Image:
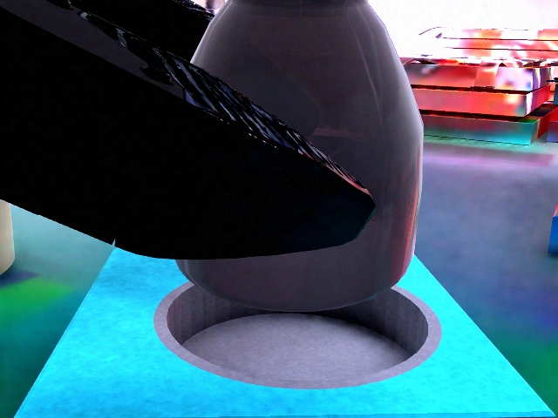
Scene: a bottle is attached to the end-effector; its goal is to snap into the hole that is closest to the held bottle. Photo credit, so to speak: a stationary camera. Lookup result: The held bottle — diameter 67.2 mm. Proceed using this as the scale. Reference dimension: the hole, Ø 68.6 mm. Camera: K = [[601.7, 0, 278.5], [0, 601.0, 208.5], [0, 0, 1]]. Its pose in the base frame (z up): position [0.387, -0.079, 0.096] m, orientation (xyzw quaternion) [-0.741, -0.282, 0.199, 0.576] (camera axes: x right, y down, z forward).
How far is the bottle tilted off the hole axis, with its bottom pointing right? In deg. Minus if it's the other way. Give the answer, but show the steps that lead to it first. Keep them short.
Bottom at [291, 247]
50 mm back along its center line: [296, 70]
If it were straight, that would be at [298, 65]
The difference has a component of 2.1 px left
At about 3.93 px/mm, that's 2.1 / 3.93 = 0.5 mm
Its top leans asin(0.5 / 50) = 1° that way, so its bottom points right
=> 1
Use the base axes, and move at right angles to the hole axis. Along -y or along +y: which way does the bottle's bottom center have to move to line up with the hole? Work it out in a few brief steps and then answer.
Move right ≈ 2.1 mm, along [0.79, 0.62, 0.00]
Move to the far side ≈ -12.8 mm, along [-0.62, 0.79, 0.00]
y: 2.1 × 0.62 + -12.8 × 0.79 = -8.8 mm
=> -y
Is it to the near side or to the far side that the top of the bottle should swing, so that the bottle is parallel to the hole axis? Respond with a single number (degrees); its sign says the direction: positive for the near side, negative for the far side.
-10
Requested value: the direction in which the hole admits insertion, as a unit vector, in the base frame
[0.00, 0.00, -1.00]
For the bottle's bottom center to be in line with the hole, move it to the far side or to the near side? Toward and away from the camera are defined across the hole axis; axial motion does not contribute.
Near side
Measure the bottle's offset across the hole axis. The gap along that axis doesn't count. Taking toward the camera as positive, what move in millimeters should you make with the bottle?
12.8 mm
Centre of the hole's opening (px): [296, 312]
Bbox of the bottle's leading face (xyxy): [173, 199, 410, 315]
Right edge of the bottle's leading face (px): [409, 251]
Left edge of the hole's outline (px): [169, 306]
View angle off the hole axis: 65°
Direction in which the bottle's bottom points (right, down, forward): [-0.01, 0.90, 0.43]
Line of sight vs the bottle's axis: 61°
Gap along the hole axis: 14.1 mm
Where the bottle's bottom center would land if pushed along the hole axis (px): [290, 293]
